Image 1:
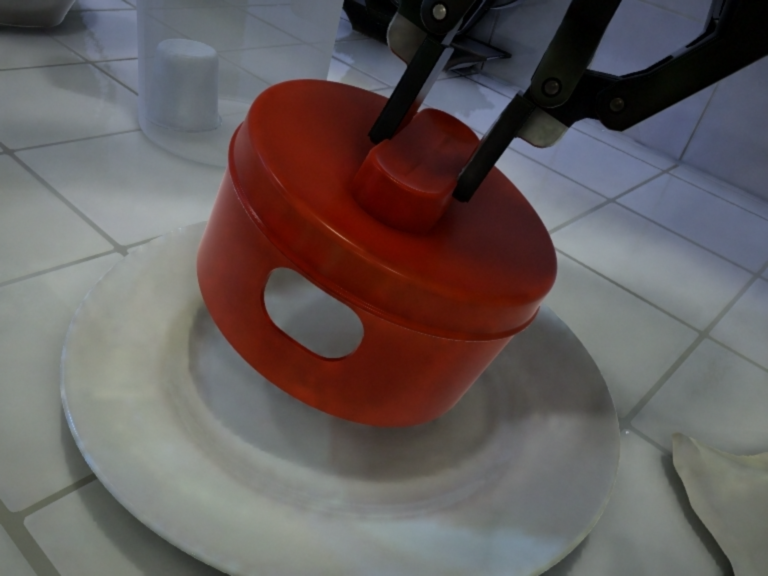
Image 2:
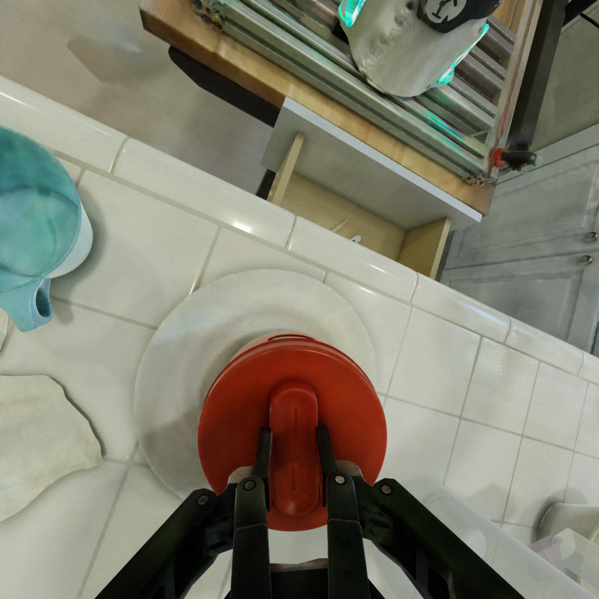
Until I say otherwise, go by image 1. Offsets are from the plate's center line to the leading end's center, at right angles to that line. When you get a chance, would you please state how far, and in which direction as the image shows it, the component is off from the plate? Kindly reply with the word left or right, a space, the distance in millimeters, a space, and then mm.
left 7.5 mm
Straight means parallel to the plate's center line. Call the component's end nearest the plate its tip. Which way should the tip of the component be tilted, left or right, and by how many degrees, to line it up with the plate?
Right, 14.3 degrees
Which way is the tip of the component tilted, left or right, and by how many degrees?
Left, 14.3 degrees
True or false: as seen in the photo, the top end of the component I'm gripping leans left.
False
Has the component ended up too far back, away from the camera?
Yes
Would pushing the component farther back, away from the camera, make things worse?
Yes
